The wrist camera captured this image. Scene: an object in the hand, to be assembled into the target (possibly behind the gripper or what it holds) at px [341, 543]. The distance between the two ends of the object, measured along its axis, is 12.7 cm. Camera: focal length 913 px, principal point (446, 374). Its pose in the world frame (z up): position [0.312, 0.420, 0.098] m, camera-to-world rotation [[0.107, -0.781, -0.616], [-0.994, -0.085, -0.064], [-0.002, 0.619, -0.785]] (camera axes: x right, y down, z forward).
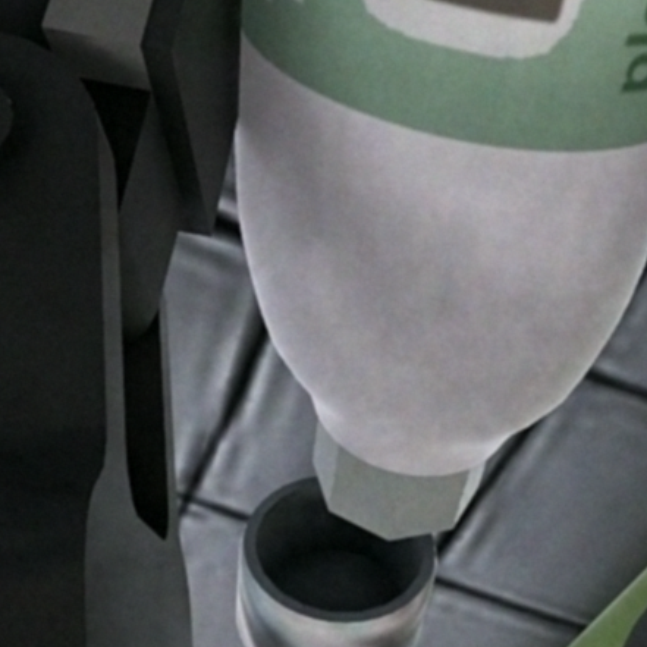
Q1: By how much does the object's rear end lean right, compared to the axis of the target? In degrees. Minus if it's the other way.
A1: 1
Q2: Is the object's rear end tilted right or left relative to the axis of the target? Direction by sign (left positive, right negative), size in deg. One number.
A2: -1
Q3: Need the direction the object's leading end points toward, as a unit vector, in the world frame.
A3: [-1.00, 0.06, -0.06]
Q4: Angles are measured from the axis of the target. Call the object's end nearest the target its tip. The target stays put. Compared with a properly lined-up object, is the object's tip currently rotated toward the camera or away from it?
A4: The tip is rotated 4° away from the camera.
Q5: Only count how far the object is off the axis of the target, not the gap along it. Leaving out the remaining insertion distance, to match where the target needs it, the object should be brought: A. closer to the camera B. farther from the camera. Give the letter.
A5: A
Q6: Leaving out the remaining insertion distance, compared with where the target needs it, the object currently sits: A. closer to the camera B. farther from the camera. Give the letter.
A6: B
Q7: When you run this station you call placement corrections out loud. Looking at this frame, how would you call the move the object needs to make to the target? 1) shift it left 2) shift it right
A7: 1
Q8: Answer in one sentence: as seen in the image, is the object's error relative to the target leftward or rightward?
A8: Its error is rightward.
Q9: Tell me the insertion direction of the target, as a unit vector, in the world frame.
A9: [-1.00, 0.05, 0.01]
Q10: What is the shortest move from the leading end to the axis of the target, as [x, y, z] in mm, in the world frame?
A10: [0.3, 5.4, 0.6]
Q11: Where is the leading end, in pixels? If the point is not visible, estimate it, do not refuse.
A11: (396, 474)
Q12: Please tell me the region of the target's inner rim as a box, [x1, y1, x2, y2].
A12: [255, 483, 423, 613]
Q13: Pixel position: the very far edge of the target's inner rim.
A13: (352, 484)
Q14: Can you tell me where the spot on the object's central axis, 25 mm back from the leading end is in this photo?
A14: (428, 312)
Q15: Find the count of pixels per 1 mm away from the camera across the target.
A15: 6.0
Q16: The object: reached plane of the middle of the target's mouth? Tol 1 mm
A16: no
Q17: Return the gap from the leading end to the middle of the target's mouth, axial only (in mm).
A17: 12.7
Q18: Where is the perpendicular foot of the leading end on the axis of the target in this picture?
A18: (350, 472)
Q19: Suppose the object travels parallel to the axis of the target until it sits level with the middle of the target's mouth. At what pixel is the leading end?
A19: (383, 544)
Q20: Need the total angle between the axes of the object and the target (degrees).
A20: 4
